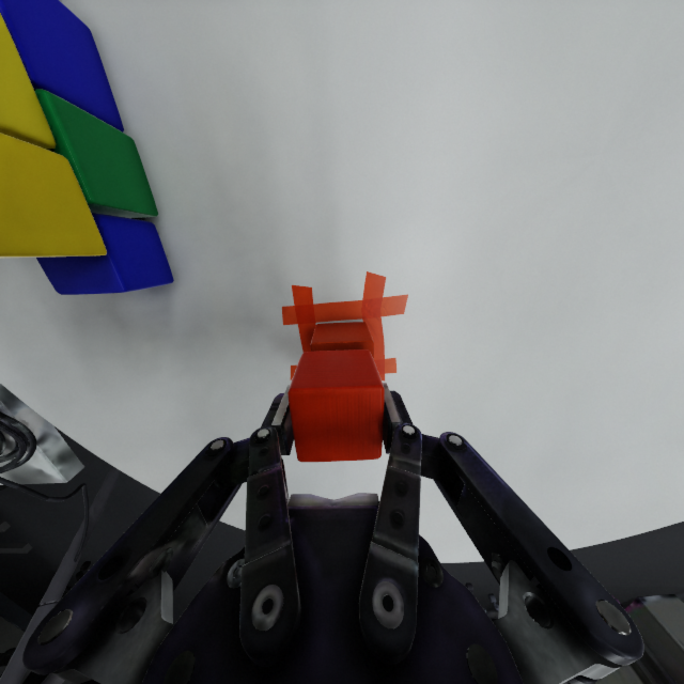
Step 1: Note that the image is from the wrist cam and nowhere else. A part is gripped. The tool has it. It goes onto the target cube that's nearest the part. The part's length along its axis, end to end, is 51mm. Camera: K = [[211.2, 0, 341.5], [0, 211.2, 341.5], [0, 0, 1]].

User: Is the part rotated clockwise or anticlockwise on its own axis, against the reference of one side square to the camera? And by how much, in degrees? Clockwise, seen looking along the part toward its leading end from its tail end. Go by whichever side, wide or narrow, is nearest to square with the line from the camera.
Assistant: 3° anticlockwise
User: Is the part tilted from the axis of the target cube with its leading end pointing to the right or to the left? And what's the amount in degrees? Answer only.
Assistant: 0°
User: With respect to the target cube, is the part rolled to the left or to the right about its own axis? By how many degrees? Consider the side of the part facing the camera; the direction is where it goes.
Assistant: 1° right
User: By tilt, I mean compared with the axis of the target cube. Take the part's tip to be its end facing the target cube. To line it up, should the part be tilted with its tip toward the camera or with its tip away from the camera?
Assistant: Tilt it 3° with its tip toward the camera.
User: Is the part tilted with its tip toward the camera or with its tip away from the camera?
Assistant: It's tilted 3° with its tip away from the camera.
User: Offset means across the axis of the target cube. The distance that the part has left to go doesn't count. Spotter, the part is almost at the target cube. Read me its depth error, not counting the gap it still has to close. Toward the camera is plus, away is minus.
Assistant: -2.4 mm
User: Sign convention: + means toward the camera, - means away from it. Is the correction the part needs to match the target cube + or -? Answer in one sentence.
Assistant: The correction is +.
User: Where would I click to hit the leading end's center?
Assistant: (337,380)
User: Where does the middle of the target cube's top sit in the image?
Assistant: (343,370)
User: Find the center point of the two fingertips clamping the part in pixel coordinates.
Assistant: (337,391)
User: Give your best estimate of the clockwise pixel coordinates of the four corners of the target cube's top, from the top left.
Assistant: (309,343), (374,341), (373,394), (315,396)
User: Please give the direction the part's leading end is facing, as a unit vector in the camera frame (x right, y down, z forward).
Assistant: [-0.01, -0.35, 0.94]
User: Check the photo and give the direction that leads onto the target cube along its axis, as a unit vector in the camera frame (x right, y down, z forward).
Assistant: [-0.01, -0.39, 0.92]
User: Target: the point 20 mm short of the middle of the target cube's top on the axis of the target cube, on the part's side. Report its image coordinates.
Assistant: (343,385)
